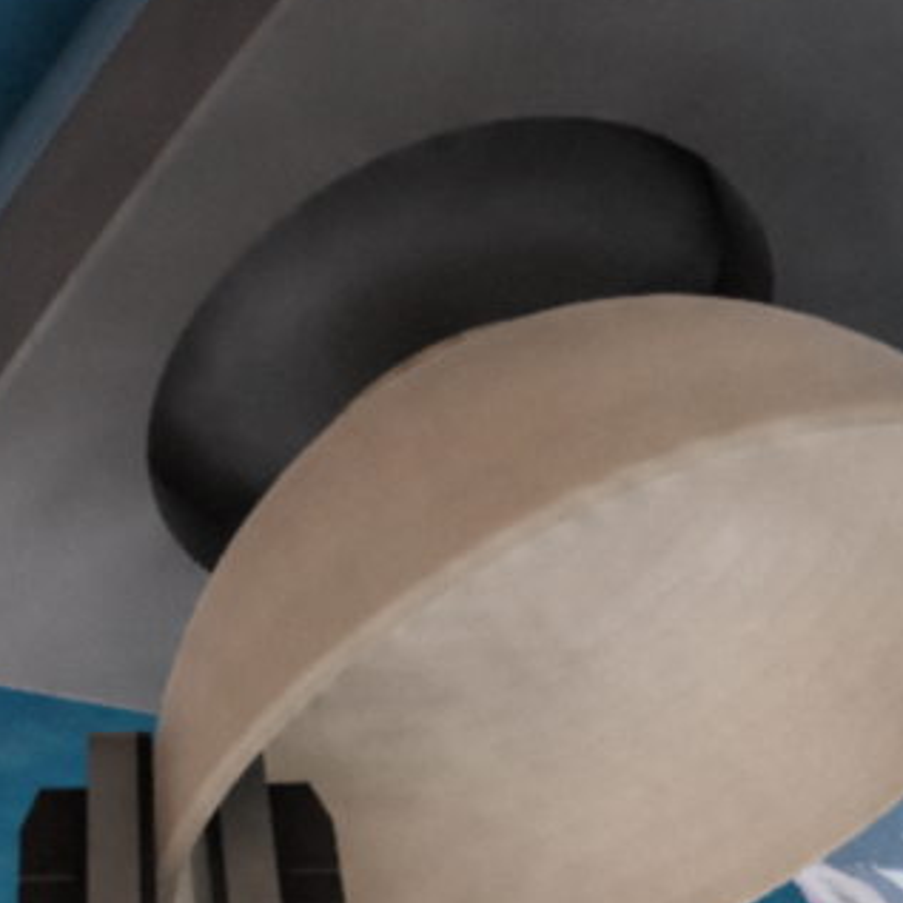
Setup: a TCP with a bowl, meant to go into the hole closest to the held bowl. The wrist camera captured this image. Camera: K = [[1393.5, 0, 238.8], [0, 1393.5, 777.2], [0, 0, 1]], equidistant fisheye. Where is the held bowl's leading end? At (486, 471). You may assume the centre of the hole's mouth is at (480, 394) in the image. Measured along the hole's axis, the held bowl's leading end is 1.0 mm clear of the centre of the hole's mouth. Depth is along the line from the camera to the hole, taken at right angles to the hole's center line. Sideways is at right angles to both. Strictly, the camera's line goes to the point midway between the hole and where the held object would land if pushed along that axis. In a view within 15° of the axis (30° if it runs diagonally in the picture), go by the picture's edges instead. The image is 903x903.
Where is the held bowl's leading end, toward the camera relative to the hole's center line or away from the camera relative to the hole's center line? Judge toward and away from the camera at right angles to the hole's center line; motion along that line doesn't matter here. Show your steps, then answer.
Leading end at (486, 471), hole at (480, 394)
Gap along the axis ≈ 1.0 mm
Pushed straight in, it lands at (483, 466)
Its miss has a component of 64.6 px away from the camera
Scale that way ≈ 4.74 px/mm
Offset = 64.6 / 4.74 = 13.6 mm
Answer: away
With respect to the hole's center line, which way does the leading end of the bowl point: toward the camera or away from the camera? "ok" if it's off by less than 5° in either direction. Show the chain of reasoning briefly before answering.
If it were straight, the bowl would be seen about 53° from end-on
It's seen about 53° from end-on
Its rear end leans 53 - 53 = 0°
Answer: ok
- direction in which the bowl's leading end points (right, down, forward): [-0.30, -0.81, 0.50]
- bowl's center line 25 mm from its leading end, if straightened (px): (563, 610)
